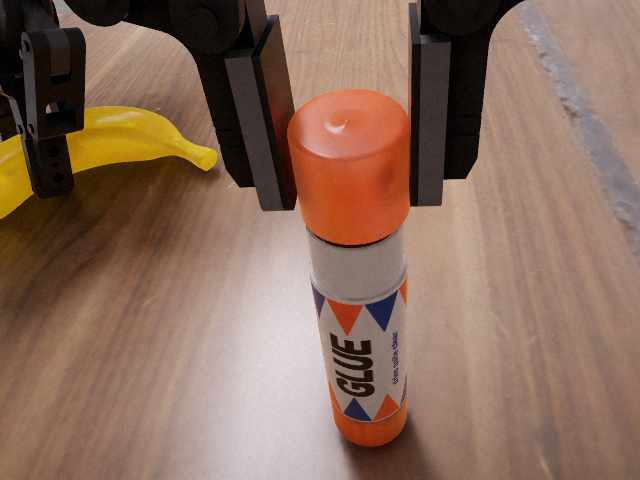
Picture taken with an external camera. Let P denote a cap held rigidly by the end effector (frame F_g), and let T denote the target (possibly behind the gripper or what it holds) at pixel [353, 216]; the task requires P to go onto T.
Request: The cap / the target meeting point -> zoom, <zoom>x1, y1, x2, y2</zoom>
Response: <zoom>230, 80, 500, 350</zoom>
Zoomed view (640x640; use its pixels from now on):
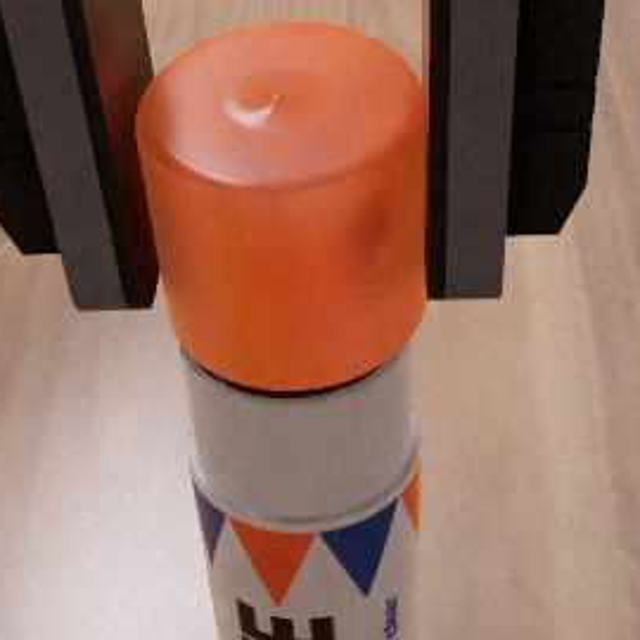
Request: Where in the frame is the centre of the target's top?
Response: (293, 323)
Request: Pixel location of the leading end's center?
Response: (296, 292)
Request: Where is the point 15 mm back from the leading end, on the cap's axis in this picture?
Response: (285, 182)
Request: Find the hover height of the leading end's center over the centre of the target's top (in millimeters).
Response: 3.8 mm
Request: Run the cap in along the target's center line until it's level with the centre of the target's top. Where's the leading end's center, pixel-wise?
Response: (298, 321)
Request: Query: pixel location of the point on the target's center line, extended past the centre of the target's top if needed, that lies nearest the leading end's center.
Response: (291, 295)
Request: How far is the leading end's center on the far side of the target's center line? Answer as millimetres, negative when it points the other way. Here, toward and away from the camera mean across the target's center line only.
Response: +0.3
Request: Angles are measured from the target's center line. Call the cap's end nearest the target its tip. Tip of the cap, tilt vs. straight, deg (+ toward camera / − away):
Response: -6°
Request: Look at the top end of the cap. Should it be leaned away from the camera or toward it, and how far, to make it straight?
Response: Away from the camera, 6 degrees
